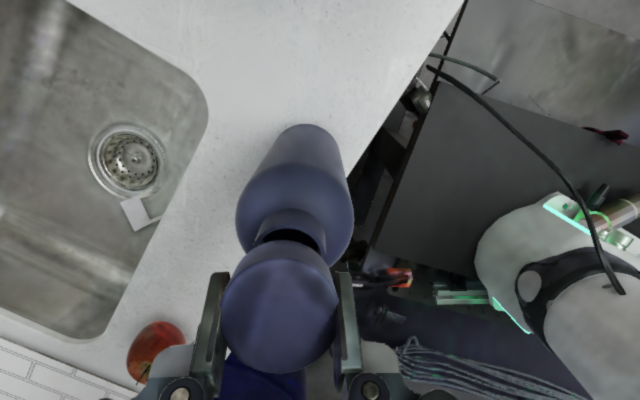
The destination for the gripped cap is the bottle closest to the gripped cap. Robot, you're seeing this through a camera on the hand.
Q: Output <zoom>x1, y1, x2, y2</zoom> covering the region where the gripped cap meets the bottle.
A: <zoom>170, 210, 350, 390</zoom>
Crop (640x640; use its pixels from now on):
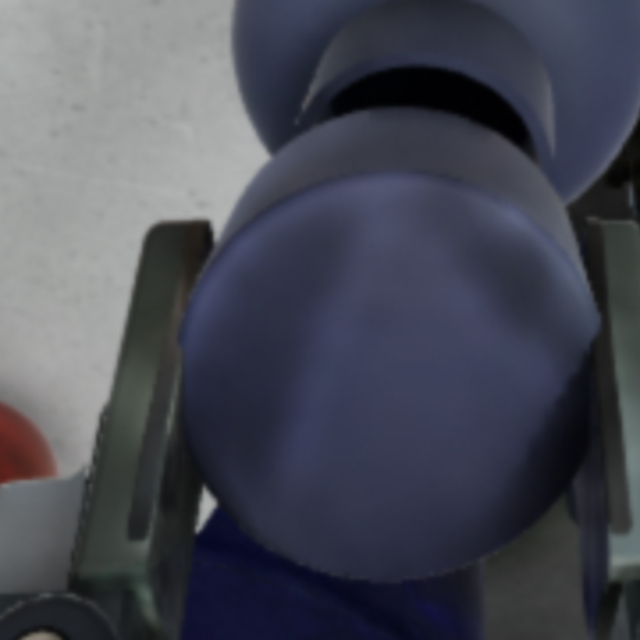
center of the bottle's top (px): (420, 173)
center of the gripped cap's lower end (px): (400, 278)
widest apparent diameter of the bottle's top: 270 px
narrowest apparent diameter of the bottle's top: 235 px
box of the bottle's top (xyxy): [287, 52, 553, 287]
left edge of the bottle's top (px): (286, 152)
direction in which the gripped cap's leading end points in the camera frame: [-0.07, -0.13, 0.99]
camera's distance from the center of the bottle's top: 17.7 cm
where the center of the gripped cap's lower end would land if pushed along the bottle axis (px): (418, 175)

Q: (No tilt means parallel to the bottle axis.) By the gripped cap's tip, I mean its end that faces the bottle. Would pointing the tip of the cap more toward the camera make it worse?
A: No

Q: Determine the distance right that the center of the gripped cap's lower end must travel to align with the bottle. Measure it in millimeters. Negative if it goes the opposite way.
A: 0.3
